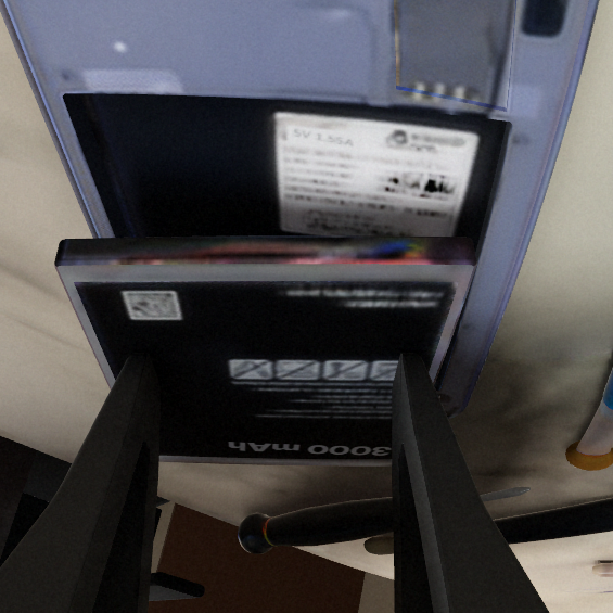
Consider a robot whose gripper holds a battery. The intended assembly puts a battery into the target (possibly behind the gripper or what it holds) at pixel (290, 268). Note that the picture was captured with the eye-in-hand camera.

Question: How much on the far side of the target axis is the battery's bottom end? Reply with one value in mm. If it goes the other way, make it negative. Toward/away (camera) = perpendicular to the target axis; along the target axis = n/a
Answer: 16
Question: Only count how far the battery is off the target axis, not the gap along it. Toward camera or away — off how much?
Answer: 16 mm away from the camera.
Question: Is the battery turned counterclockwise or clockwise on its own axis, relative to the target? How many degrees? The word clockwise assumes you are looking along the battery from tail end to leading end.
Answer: Clockwise, 2.2°
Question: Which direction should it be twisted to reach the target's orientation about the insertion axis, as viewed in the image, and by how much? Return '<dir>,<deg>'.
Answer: counterclockwise,2.2
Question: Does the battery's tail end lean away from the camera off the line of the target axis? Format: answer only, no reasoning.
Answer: No
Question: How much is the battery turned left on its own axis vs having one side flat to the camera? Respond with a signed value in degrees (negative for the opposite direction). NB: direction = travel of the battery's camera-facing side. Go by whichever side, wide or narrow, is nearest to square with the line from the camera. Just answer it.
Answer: 1.9
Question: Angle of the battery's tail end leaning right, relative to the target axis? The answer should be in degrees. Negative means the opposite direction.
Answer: 9.2
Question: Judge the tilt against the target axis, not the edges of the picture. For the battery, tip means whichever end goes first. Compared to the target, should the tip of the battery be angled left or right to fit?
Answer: Right.
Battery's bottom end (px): (270, 366)
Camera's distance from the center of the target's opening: 12.9 cm
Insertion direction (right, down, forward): [0.25, -0.83, 0.49]
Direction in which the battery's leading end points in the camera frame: [0.09, -0.84, 0.54]
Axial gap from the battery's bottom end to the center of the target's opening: 12 mm
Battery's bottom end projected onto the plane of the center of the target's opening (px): (280, 315)
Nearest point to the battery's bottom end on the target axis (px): (279, 324)
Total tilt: 9.4°
